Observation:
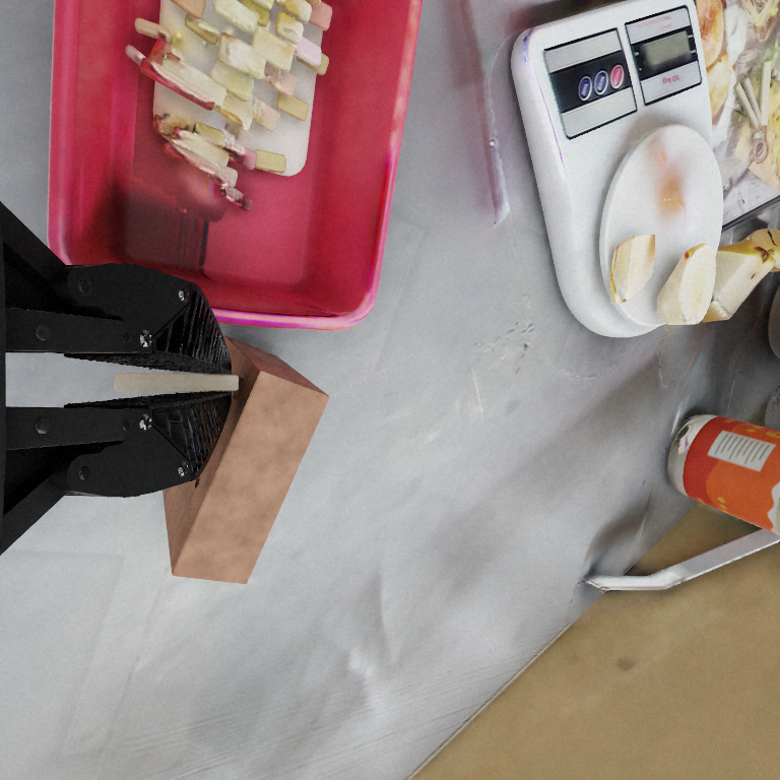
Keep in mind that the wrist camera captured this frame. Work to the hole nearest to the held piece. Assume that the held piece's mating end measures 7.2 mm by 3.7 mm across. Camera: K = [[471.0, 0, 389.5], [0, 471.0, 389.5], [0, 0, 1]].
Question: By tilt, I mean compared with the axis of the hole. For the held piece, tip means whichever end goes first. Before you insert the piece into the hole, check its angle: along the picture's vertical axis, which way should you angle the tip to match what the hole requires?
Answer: Down
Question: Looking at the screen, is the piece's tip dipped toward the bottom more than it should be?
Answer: No
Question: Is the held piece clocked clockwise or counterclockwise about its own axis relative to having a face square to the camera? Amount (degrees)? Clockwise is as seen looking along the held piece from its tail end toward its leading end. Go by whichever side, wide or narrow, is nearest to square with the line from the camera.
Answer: Unclear from this view: probably between 9° clockwise and 20° counterclockwise. A closer look or another angle would help.
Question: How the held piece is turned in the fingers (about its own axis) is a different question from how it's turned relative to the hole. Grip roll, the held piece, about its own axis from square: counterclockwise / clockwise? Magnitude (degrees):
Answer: Can't tell exactly from this view: somewhere between 18° clockwise and 11° counterclockwise. A closer look or another angle would help.
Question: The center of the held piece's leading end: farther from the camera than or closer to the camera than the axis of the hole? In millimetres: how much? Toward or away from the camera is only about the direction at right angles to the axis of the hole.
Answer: 1 mm farther
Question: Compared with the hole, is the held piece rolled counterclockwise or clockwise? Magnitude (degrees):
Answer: Can't tell exactly from this view: probably between 1° counterclockwise and 29° counterclockwise. A closer look or another angle would help.
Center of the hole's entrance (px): (238, 387)
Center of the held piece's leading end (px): (237, 382)
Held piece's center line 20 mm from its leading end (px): (188, 382)
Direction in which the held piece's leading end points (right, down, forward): [0.84, 0.00, 0.55]
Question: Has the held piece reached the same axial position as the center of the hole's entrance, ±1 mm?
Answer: Yes
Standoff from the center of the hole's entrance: 1 mm
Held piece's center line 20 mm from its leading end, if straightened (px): (191, 366)
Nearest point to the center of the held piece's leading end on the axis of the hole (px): (236, 387)
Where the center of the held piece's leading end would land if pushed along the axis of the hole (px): (239, 383)
